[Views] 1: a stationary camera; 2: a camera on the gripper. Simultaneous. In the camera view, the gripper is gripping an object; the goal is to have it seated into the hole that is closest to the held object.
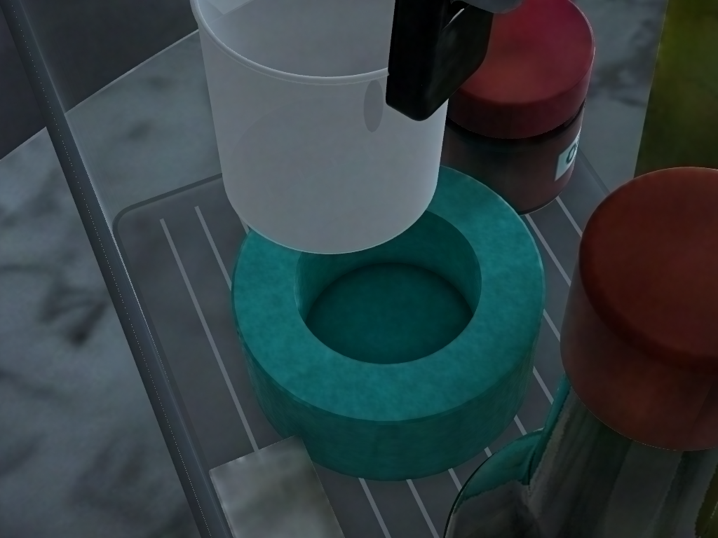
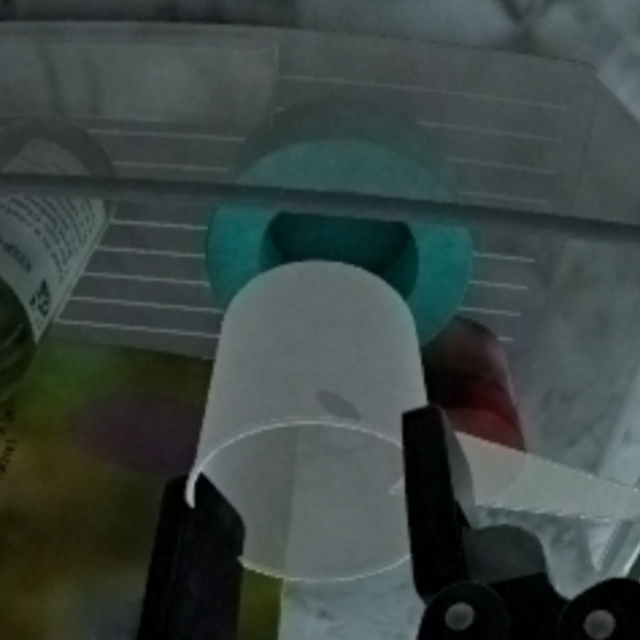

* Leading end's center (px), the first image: (330, 170)
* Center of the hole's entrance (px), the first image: (387, 280)
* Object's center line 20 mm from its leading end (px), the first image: (329, 102)
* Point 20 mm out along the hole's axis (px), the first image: (385, 235)
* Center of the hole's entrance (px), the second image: (338, 263)
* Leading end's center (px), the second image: (318, 339)
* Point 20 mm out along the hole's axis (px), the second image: (336, 300)
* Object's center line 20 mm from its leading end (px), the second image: (316, 401)
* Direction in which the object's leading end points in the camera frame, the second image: [0.11, -0.64, 0.76]
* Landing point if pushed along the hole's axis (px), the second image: (327, 222)
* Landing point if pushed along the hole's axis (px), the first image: (345, 313)

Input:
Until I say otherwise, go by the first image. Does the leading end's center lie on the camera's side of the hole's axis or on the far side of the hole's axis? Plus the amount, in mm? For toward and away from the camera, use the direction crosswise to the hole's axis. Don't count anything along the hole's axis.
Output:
8.6 mm to the camera's side

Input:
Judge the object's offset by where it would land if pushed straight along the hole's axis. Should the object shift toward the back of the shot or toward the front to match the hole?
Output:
Toward the back

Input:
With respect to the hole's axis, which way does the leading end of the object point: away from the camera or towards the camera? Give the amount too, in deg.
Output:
3 deg towards

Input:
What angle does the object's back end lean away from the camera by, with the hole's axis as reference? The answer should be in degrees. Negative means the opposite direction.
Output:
+3

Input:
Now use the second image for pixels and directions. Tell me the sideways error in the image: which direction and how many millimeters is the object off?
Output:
Left, 3.8 mm

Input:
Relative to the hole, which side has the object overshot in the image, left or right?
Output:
Left
